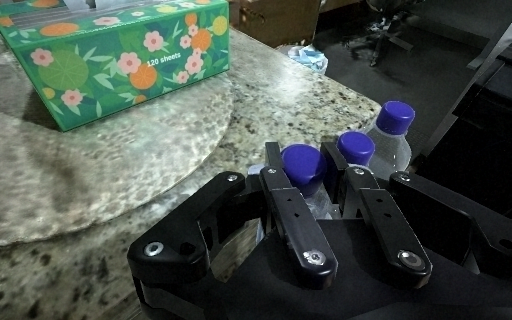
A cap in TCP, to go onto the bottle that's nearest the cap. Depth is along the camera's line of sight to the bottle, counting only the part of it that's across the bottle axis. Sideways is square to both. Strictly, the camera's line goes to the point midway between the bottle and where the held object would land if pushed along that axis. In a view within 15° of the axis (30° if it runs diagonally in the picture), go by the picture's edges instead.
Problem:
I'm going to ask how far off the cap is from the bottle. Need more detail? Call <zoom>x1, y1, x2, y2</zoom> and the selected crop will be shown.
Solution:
<zoom>230, 110, 350, 230</zoom>
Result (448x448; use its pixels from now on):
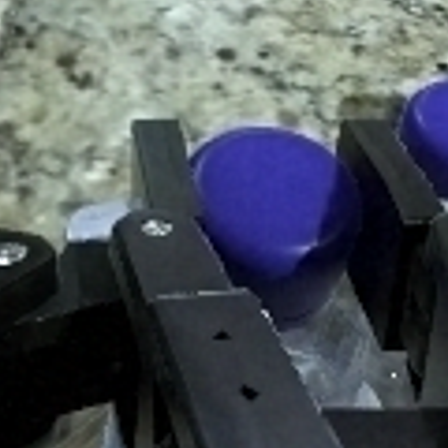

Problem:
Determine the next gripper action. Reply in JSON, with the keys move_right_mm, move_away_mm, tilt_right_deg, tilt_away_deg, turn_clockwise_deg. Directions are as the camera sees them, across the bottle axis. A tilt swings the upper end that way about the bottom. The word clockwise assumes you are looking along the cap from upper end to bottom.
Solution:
{"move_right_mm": 12.4, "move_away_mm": -3.1, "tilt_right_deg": -1, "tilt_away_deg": 3, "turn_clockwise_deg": 0}
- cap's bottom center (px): (251, 261)
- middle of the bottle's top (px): (304, 339)
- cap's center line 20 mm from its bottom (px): (273, 187)
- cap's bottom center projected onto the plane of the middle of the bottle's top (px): (240, 303)
